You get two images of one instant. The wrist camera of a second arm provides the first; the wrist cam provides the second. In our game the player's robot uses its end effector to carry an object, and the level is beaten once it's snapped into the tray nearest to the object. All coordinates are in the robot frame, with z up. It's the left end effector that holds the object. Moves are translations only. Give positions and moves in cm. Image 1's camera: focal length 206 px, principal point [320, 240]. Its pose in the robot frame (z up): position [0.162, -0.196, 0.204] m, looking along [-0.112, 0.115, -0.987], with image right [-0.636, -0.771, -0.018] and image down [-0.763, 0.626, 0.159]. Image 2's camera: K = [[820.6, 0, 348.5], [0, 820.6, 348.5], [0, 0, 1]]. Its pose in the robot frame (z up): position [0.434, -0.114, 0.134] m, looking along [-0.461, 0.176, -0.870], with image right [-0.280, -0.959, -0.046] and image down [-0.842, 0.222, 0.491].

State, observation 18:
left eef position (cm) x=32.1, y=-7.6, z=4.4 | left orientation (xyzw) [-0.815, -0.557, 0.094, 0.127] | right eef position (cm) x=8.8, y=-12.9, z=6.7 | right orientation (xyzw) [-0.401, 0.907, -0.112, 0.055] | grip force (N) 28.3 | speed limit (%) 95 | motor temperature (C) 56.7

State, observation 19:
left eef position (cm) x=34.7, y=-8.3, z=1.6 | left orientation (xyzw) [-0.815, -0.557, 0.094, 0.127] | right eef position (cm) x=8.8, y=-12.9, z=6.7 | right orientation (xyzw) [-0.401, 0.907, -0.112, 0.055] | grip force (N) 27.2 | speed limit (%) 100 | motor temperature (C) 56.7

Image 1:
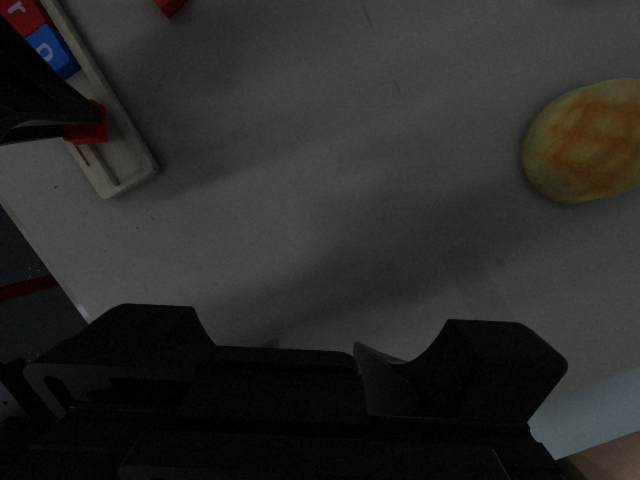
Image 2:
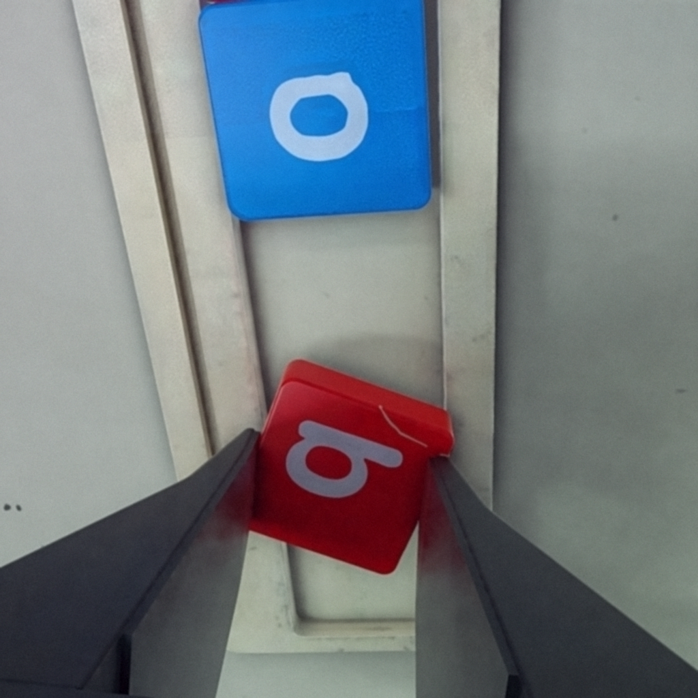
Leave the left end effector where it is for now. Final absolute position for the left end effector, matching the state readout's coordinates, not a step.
x=34.7, y=-8.3, z=1.6
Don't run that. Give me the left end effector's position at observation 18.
x=32.1, y=-7.6, z=4.4
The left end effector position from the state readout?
x=34.7, y=-8.3, z=1.6
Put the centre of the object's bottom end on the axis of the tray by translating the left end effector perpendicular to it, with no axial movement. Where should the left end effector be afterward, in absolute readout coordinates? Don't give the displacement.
x=34.7, y=-8.5, z=1.6
